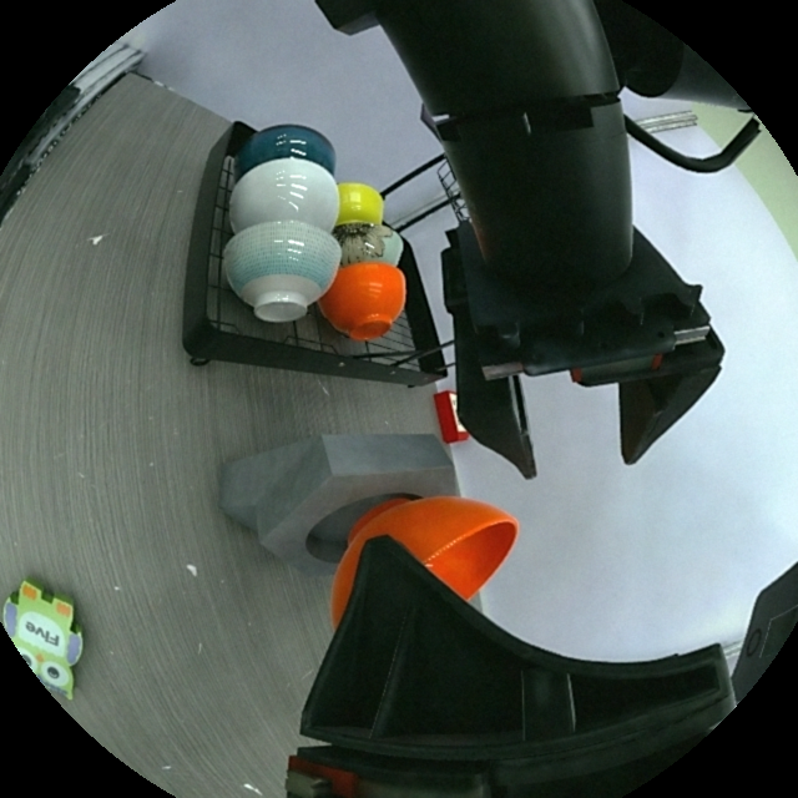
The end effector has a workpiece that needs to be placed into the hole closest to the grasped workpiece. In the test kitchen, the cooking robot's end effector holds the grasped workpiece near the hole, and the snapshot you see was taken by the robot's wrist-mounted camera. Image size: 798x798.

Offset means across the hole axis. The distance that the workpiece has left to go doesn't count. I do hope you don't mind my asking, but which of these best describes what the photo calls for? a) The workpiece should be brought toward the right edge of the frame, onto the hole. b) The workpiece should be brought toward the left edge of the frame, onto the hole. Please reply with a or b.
b
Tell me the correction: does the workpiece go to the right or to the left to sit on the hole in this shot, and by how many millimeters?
To the left, 8.4 millimeters
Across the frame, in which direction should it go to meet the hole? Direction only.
left
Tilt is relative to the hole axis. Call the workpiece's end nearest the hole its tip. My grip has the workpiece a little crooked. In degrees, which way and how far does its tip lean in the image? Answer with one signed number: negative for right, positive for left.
13°
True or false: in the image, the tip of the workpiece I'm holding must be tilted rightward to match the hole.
True
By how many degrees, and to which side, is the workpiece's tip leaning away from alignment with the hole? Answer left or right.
13 degrees, left
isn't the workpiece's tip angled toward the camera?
no
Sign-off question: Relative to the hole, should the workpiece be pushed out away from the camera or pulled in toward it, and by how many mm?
Out away from the camera, 14.4 mm
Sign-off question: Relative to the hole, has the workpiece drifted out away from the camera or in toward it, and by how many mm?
In toward the camera, 14.4 mm
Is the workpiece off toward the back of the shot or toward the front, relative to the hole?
Toward the front
